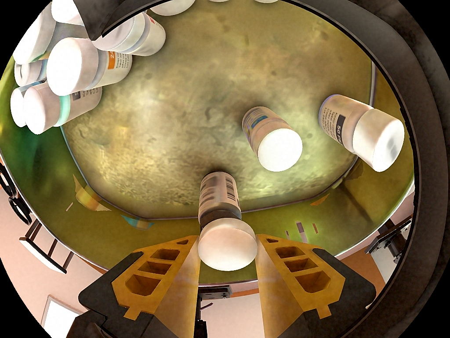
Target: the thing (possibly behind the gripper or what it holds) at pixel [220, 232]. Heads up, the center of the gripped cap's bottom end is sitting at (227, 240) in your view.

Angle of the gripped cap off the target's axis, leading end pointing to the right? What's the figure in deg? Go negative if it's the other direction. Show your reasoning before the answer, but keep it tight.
Leading end at (227, 240)
10 mm back along its center line: (227, 251)
If it were straight, that would be at (228, 255)
The difference has a component of 1.0 px to the left
At about 1.81 px/mm, that's 1.0 / 1.81 = 0.6 mm
Its tail end leans asin(0.6 / 10) = 3° that way, so its leading end points to the right
Answer: 3

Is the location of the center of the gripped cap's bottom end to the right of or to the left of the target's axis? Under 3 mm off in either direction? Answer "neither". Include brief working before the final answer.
Leading end at (227, 240), target at (220, 232)
Gap along the axis ≈ 7.9 mm
Pushed straight on, it lands at (226, 230)
Its miss has a component of 6.1 px to the right
Scale that way ≈ 1.59 px/mm
Offset = 6.1 / 1.59 = 3.8 mm
Answer: Right

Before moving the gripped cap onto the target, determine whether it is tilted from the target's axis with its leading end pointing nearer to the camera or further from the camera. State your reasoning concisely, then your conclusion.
If it were straight, the gripped cap would be seen about 58° from end-on
It's seen about 39° from end-on
Its tail end leans 58 - 39 = 19° nearer to the camera, so its leading end points further from the camera
Answer: Further

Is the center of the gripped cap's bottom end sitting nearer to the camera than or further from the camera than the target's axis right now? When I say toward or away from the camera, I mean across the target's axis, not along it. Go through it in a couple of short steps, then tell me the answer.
Leading end at (227, 240), target at (220, 232)
Gap along the axis ≈ 7.9 mm
Pushed straight on, it lands at (226, 230)
Its miss has a component of 1.7 px nearer to the camera
Scale that way ≈ 0.9 px/mm
Offset = 1.7 / 0.9 = 1.9 mm
Answer: Nearer

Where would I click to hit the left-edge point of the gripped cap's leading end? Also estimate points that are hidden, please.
(200, 241)

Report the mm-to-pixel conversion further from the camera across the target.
0.9

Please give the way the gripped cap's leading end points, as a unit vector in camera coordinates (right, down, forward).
[0.01, -0.25, 0.97]

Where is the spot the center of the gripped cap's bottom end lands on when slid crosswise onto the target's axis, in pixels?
(221, 242)

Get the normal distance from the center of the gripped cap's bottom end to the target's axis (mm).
4.3
